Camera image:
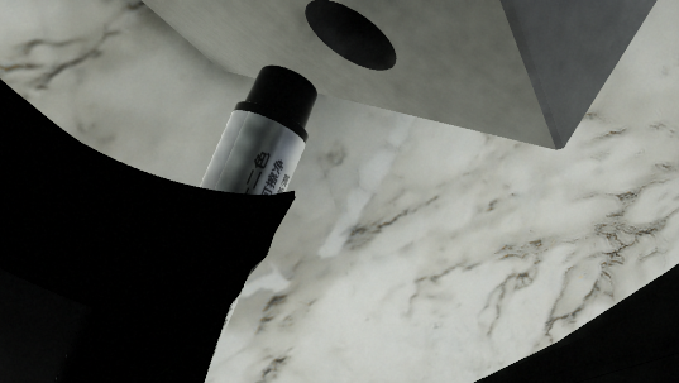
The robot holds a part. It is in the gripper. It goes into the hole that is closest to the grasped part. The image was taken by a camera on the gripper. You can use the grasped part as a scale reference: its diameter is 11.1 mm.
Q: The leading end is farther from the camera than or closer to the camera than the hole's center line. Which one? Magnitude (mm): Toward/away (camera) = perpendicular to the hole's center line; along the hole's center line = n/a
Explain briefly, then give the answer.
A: Leading end at (290, 81), hole at (349, 37)
Gap along the axis ≈ 6.3 mm
Pushed straight in, it lands at (313, 42)
Its miss has a component of 24.6 px farther from the camera
Scale that way ≈ 3.04 px/mm
Offset = 24.6 / 3.04 = 8.1 mm
Answer: Farther, 8.1 mm
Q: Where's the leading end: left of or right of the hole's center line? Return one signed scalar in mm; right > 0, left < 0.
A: -3.7
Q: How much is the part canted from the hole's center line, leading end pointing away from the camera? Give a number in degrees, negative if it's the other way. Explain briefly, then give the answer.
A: Leading end at (290, 81)
10 mm back along its center line: (261, 145)
If it were straight, that would be at (252, 141)
The difference has a component of 0.8 px closer to the camera
At about 0.85 px/mm, that's 0.8 / 0.85 = 0.9 mm
Its rear end leans asin(0.9 / 10) = 5° that way, so its leading end points farther from the camera
Answer: 5
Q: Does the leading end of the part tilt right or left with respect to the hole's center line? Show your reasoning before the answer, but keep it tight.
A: Leading end at (290, 81)
10 mm back along its center line: (261, 145)
If it were straight, that would be at (252, 141)
The difference has a component of 9.9 px right
At about 7.18 px/mm, that's 9.9 / 7.18 = 1.4 mm
Its rear end leans asin(1.4 / 10) = 8° that way, so its leading end points left
Answer: Left
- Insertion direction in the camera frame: [0.53, -0.85, -0.02]
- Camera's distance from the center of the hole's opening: 6.0 cm
